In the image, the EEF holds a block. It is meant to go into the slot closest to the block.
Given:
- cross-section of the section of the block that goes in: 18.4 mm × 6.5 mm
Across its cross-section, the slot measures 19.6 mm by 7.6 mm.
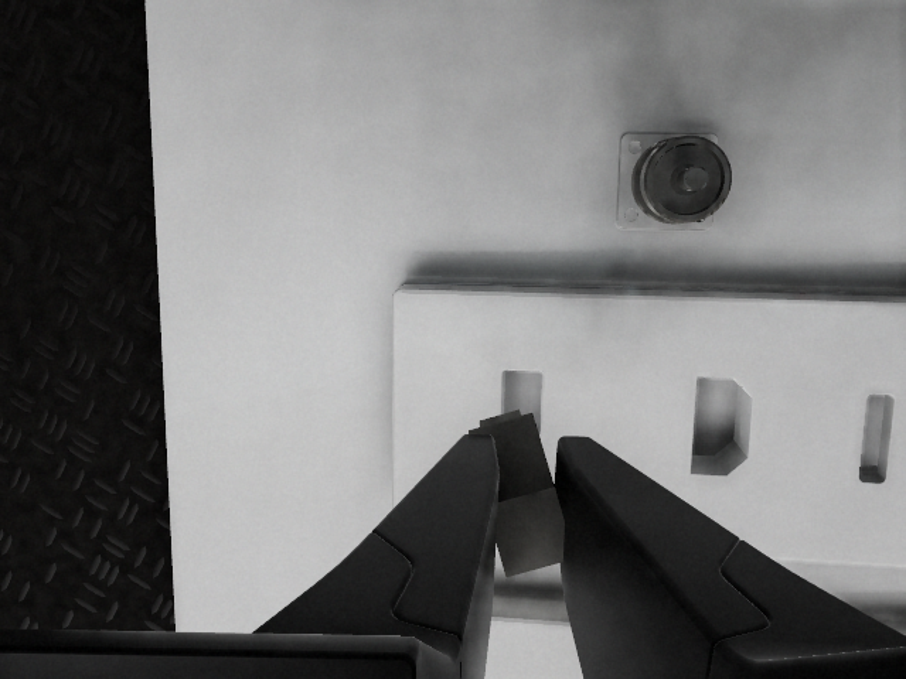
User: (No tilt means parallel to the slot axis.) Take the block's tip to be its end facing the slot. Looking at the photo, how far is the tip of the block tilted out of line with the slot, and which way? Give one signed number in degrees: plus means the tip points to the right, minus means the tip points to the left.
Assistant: -6°
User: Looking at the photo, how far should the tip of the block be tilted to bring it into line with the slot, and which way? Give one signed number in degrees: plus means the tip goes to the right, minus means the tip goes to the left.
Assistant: 6°
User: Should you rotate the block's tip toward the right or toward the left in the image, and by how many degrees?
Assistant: Toward the right, 6°
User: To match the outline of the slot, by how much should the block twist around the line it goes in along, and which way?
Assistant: Clockwise, 17°.
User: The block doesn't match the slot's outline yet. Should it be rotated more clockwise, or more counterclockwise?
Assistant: It should be rotated more clockwise.
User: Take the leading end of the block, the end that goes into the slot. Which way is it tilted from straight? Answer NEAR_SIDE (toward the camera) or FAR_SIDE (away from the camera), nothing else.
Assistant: FAR_SIDE
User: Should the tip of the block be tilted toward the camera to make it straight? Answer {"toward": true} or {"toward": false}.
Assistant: {"toward": true}
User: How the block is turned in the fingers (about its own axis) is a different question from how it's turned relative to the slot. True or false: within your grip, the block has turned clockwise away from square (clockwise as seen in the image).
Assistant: False
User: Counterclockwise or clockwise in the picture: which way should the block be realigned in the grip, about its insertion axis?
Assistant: clockwise
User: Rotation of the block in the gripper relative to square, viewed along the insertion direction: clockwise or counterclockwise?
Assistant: Counterclockwise
